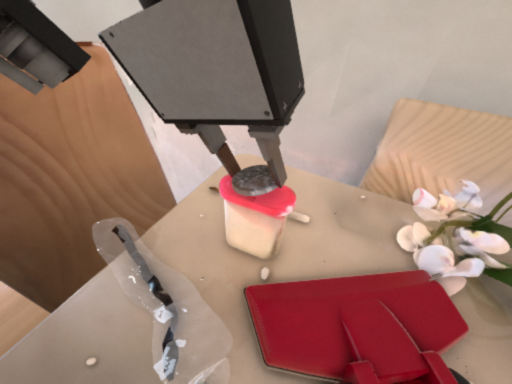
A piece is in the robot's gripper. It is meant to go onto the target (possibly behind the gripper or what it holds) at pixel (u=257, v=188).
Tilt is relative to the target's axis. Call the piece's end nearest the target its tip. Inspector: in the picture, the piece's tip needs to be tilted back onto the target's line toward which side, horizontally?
Left
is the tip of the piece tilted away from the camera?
no
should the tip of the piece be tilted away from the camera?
yes
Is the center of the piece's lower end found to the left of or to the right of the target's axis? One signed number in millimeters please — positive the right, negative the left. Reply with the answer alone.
0.4
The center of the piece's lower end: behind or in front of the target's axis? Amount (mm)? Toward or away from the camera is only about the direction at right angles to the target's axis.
0.2 mm behind
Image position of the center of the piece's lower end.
(258, 181)
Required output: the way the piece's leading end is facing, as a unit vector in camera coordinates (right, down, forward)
[0.15, 0.84, 0.52]
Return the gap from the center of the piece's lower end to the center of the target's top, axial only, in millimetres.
10.9
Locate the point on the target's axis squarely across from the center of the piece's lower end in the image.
(257, 181)
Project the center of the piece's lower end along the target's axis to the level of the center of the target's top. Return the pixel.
(257, 188)
